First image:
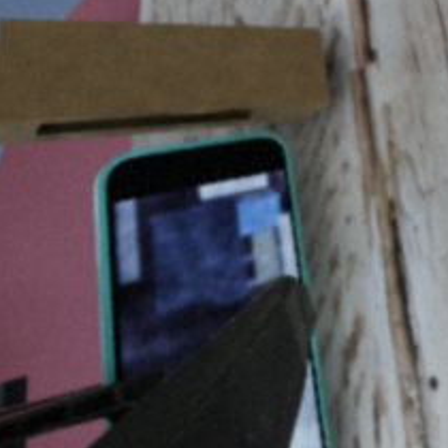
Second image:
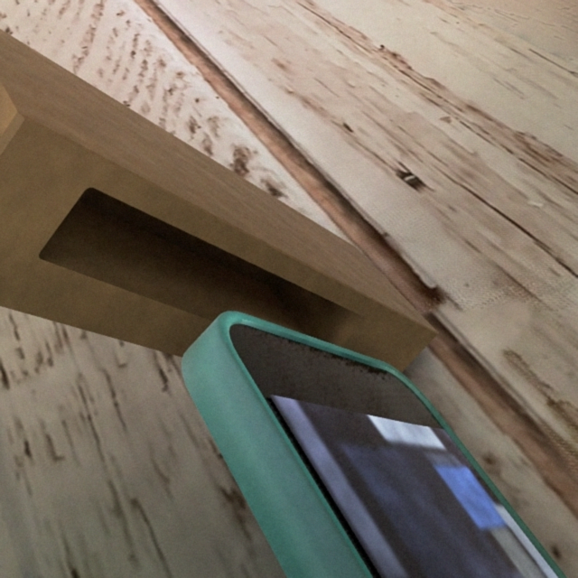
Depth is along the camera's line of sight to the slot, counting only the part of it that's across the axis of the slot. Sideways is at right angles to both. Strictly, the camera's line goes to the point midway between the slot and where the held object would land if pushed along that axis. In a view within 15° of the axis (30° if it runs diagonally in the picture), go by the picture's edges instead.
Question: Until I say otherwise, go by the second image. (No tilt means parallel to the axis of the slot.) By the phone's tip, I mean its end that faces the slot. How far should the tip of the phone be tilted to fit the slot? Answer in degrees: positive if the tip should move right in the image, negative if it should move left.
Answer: -2.6°

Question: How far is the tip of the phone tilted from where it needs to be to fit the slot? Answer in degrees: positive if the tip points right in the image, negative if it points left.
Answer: +2.6°

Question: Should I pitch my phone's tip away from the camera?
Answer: Yes.

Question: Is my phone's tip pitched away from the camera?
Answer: No.

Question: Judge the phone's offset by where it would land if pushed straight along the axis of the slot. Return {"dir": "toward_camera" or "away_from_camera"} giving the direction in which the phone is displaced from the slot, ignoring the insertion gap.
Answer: {"dir": "away_from_camera"}

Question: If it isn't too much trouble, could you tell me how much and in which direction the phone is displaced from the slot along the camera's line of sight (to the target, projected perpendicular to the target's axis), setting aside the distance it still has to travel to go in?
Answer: 16 mm away from the camera

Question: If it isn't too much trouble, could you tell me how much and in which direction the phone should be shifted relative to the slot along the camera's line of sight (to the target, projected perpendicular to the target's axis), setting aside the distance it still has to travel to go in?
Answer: 16 mm toward the camera

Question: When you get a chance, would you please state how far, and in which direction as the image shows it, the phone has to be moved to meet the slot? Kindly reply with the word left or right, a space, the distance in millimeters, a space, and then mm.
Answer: left 4 mm
